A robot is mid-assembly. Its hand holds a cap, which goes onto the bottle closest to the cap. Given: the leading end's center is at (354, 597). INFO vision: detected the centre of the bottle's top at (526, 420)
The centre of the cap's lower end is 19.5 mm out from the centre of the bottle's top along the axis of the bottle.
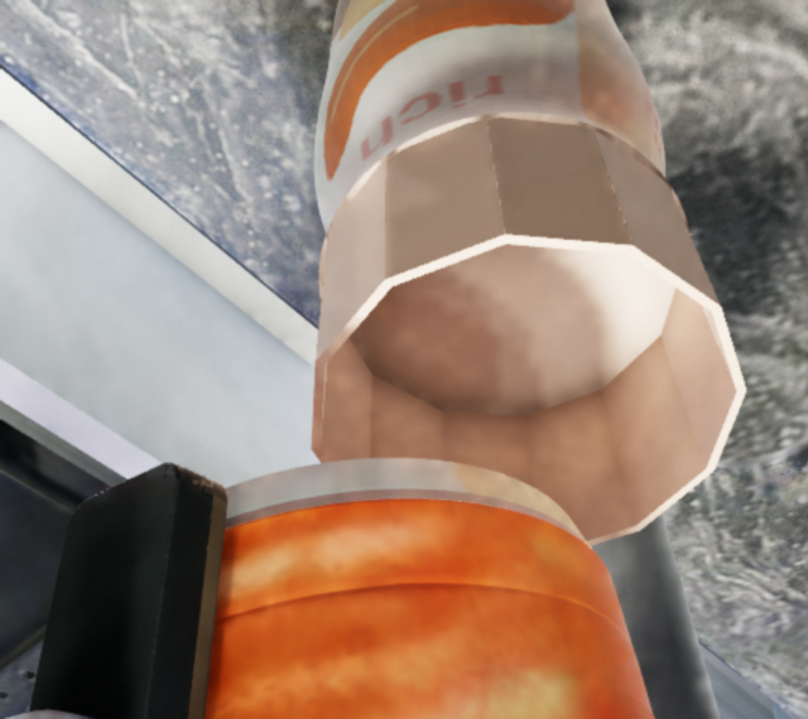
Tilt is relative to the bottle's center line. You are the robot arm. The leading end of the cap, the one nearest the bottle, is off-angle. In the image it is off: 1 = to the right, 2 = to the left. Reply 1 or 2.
2
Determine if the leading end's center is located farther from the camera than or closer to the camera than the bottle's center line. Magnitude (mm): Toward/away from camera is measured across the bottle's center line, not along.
Farther, 14.0 mm
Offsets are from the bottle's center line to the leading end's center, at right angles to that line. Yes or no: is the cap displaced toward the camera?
No
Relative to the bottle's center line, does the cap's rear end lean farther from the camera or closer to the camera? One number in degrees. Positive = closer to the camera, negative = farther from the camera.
-9.6
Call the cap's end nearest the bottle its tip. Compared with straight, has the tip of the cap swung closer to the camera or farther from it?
closer
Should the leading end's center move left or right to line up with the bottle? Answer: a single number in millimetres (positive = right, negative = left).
26.3
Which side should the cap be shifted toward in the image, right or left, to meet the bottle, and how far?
Right, 26.3 mm
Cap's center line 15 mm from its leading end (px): (363, 699)
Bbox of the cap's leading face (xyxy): [104, 455, 584, 698]
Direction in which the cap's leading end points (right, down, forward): [-0.16, -0.74, 0.65]
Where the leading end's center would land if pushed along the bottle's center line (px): (358, 495)
